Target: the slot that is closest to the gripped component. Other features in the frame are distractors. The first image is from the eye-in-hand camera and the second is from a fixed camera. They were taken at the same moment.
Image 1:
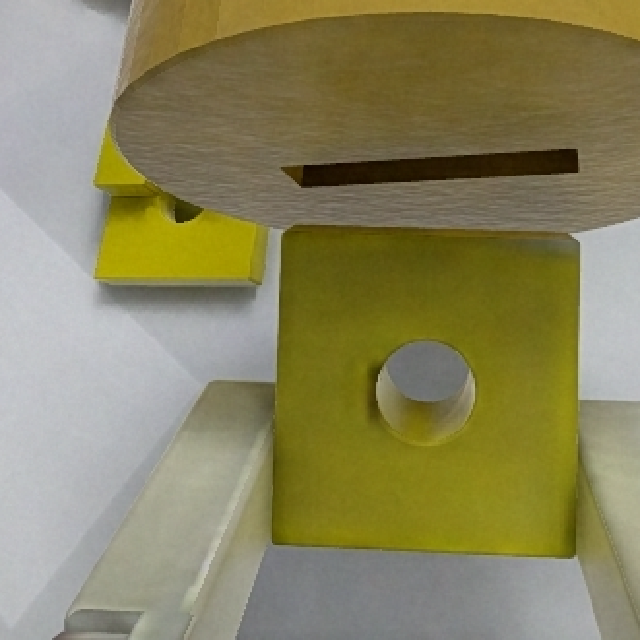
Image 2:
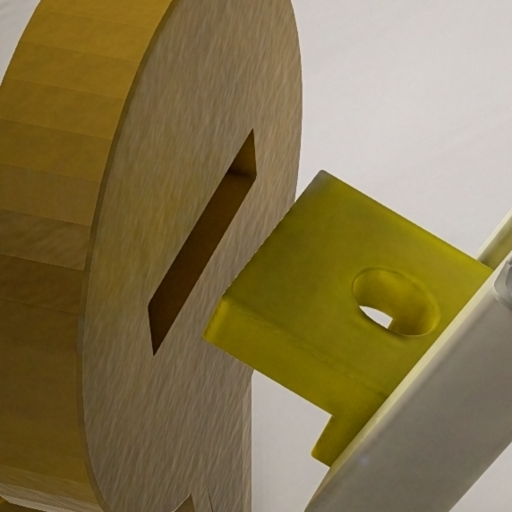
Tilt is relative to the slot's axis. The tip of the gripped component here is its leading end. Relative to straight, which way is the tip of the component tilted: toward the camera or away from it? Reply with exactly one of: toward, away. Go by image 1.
toward
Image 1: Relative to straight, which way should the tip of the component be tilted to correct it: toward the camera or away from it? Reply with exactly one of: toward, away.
away
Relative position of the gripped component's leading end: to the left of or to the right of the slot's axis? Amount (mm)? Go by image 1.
0.2 mm right
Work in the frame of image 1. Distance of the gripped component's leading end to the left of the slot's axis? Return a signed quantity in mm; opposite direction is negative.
-0.2
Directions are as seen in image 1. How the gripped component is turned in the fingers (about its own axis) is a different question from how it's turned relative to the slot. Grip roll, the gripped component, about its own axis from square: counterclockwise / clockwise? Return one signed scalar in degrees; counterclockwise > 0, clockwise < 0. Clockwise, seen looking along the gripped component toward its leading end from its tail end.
1
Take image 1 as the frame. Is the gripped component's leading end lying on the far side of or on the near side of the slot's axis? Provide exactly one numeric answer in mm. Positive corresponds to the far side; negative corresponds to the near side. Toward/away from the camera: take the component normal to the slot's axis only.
0.1
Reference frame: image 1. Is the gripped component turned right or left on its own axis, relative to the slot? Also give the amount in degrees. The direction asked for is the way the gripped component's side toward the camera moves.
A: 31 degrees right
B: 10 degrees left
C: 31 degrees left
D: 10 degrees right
D
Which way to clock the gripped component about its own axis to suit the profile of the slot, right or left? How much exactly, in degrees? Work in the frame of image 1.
10 degrees left
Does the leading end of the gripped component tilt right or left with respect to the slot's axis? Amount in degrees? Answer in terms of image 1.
1 degree right
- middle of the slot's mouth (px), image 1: [429, 169]
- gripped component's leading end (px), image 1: [430, 231]
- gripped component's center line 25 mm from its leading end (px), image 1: [426, 380]
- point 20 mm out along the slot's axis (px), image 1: [428, 283]
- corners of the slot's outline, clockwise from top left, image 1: [278, 166], [577, 148], [579, 172], [301, 188]
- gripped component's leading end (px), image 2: [263, 248]
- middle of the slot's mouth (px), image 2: [205, 237]
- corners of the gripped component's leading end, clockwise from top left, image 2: [321, 167], [302, 206], [199, 338], [220, 297]
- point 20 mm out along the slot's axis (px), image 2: [309, 257]
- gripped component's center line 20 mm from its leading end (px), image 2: [359, 305]
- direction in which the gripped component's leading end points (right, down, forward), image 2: [-0.86, -0.51, 0.03]
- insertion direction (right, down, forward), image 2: [-0.96, -0.18, 0.21]
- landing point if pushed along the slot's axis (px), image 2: [205, 237]
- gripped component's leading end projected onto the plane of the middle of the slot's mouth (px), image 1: [430, 169]
